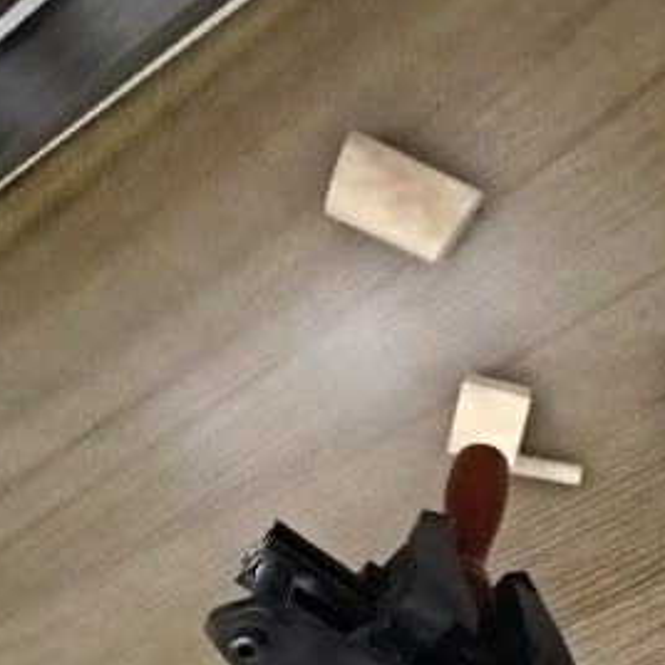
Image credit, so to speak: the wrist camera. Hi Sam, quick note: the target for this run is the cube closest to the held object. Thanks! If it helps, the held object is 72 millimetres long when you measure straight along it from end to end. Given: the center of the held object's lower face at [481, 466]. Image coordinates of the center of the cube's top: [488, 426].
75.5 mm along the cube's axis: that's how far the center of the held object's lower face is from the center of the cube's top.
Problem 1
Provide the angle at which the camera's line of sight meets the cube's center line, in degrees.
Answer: 13
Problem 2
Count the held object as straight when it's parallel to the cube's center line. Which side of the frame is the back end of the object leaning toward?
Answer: Left
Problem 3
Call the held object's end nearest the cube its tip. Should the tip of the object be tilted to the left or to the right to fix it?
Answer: The tip should be tilted to the left.
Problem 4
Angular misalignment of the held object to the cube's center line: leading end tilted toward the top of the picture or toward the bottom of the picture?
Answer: Up
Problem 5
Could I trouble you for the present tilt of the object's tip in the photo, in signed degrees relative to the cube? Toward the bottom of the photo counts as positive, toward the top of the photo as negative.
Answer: -15°
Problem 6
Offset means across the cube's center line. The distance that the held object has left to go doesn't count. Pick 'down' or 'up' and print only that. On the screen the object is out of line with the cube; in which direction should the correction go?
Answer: down
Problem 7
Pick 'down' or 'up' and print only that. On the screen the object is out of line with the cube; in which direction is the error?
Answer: up
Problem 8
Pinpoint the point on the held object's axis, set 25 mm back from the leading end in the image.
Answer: [473, 511]
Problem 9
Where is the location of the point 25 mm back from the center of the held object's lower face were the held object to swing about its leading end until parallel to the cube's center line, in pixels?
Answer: [477, 490]
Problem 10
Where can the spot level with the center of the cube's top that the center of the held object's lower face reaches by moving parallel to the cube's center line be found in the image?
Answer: [490, 416]
